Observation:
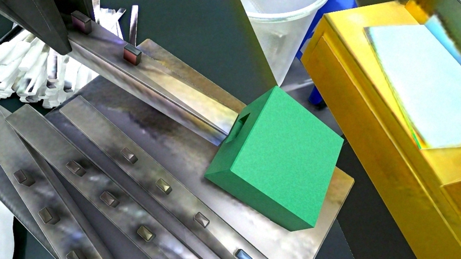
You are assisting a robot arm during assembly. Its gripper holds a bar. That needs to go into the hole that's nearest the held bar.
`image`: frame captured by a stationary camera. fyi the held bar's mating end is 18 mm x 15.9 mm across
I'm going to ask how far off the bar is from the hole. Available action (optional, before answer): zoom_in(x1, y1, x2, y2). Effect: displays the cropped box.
zoom_in(130, 10, 310, 190)
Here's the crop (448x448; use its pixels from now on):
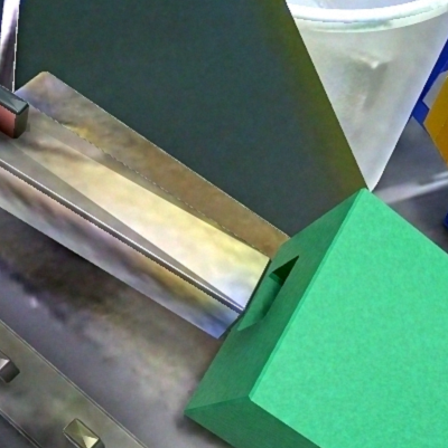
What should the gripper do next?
Tilt the bar's rear end 3.9° up in the image and 4.7° closer to the camera, pivoting on its leading end. Turn it 11.1° clockwise, as seen from its rear end. Shift the bar 4 mm up in the image and 3 mm farther from the camera. Then push it straight in.
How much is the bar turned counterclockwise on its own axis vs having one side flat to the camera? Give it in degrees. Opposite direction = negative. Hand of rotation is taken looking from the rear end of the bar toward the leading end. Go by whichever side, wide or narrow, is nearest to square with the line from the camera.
+34.9
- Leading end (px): (247, 300)
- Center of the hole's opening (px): (267, 294)
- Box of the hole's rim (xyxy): [235, 253, 300, 332]
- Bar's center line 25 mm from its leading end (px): (154, 242)
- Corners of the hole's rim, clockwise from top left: (270, 273), (300, 253), (263, 318), (235, 332)
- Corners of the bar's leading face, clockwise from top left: (275, 256), (245, 314), (219, 342), (248, 287)
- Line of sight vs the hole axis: 77.2°
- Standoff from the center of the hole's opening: 4 mm
